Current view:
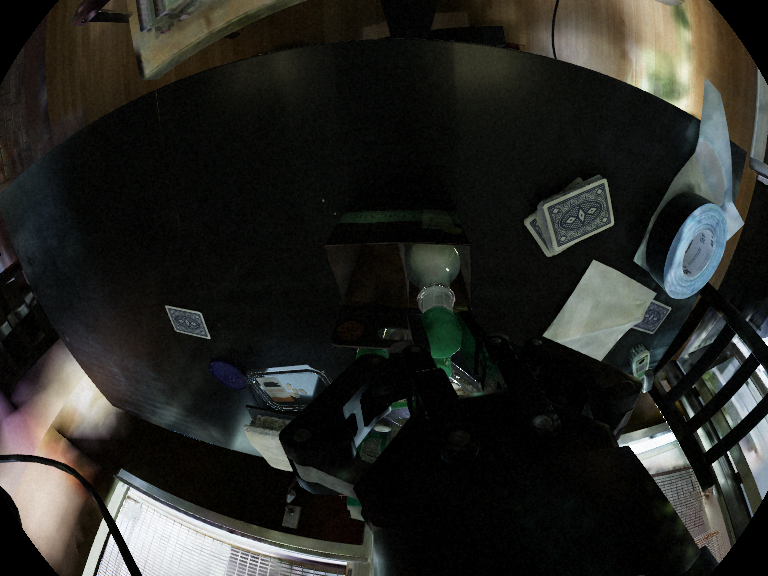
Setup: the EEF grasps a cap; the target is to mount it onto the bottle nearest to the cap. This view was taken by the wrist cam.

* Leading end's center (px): [437, 324]
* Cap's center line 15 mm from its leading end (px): [441, 338]
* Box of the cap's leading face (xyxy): [416, 306, 456, 341]
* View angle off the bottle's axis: 40.0 degrees
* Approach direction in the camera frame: [0.08, -0.57, 0.82]
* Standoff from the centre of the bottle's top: 13 mm
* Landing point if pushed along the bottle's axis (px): [435, 311]
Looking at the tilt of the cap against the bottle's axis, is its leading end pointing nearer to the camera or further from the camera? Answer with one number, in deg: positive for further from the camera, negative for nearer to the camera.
7.6
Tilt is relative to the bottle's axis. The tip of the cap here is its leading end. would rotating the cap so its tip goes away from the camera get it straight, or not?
no
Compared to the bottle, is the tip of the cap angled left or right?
Left.
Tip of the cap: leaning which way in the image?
Left
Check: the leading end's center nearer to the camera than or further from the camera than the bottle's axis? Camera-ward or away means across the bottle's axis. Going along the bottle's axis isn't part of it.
Nearer
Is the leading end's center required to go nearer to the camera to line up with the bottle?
No
